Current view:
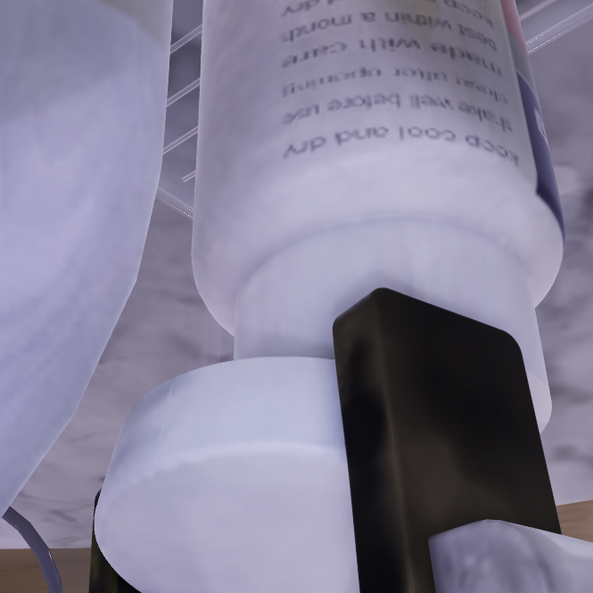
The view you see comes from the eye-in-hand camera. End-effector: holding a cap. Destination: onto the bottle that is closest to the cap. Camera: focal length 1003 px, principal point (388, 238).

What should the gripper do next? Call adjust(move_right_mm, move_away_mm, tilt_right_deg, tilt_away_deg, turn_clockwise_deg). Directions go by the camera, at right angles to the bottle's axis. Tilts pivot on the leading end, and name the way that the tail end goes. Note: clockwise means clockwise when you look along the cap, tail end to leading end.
adjust(10.3, 3.4, 8, 7, 0)

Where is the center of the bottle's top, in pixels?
(393, 428)

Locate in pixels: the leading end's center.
(312, 472)

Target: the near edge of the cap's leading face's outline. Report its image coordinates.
(301, 354)

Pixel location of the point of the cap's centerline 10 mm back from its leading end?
(303, 550)

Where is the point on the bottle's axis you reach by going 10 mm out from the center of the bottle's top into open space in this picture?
(400, 503)

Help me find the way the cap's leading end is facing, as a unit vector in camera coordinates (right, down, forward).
[0.06, -0.72, 0.69]

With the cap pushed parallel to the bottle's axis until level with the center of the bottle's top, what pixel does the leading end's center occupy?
(310, 422)
